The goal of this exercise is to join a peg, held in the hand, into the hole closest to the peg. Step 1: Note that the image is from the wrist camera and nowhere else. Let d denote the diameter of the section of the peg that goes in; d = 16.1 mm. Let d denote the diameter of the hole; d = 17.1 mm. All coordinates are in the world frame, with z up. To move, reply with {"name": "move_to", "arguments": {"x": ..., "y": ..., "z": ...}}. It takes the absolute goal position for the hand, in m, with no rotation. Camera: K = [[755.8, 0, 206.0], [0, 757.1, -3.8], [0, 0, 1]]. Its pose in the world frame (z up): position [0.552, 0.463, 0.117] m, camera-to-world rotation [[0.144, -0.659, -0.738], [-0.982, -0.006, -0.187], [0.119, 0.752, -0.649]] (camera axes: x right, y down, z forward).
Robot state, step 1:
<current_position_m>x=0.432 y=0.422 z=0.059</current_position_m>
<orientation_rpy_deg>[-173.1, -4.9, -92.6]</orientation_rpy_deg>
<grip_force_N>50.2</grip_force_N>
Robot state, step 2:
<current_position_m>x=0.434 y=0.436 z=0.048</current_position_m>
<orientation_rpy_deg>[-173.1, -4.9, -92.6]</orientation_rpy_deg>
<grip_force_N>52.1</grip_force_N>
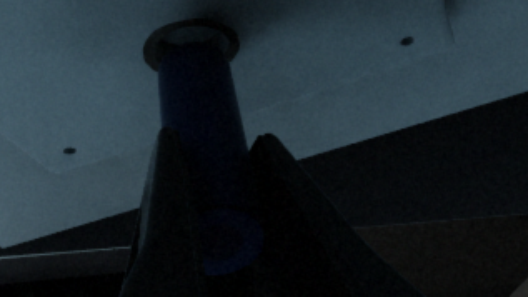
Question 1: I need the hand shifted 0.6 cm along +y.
{"name": "move_to", "arguments": {"x": 0.434, "y": 0.442, "z": 0.048}}
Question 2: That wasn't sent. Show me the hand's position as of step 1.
x=0.432 y=0.422 z=0.059
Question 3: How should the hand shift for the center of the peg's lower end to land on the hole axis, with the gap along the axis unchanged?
{"name": "move_to", "arguments": {"x": 0.434, "y": 0.436, "z": 0.048}}
